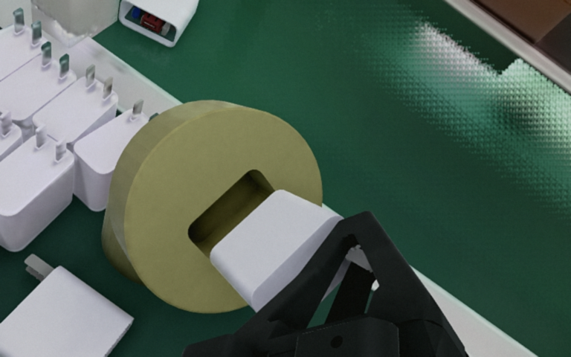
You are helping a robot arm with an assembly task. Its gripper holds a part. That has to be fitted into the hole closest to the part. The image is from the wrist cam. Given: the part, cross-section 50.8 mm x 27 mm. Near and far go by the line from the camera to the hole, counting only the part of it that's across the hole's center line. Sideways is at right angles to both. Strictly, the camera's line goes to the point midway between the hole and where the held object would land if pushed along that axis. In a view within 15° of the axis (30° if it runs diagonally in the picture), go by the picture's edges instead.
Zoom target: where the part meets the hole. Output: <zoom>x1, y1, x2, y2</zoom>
<zoom>150, 120, 380, 350</zoom>
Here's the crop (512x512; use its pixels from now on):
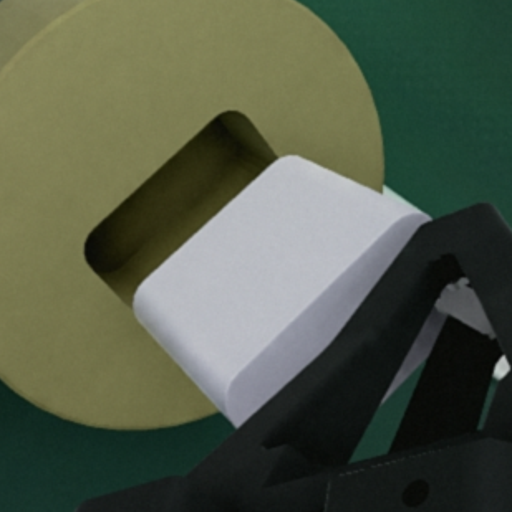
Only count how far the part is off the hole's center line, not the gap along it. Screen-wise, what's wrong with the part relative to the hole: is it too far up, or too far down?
It's too far down on the screen.
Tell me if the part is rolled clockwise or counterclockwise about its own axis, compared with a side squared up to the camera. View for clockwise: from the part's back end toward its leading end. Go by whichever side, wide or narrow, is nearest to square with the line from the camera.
clockwise
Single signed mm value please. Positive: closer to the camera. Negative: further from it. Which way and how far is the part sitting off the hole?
-2.9
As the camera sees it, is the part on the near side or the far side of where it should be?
the far side
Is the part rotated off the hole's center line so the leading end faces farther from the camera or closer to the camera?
farther
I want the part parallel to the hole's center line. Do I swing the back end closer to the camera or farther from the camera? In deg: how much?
farther, 5°
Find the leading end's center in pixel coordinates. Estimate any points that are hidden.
(244, 262)
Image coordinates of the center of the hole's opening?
(188, 211)
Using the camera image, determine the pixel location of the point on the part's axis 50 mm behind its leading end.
(355, 343)
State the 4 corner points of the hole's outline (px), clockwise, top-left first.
(72, 248), (234, 99), (293, 178), (142, 322)
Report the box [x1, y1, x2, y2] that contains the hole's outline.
[72, 99, 293, 322]
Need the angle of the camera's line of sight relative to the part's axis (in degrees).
30°
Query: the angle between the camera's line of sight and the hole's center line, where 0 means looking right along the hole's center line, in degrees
31°
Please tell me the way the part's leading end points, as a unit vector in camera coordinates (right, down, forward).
[-0.45, -0.18, 0.88]
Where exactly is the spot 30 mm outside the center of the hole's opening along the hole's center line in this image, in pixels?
(245, 252)
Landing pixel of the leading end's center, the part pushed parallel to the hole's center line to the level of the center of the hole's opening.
(192, 223)
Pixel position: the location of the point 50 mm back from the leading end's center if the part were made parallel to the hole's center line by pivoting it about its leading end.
(369, 355)
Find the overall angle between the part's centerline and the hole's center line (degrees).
5°
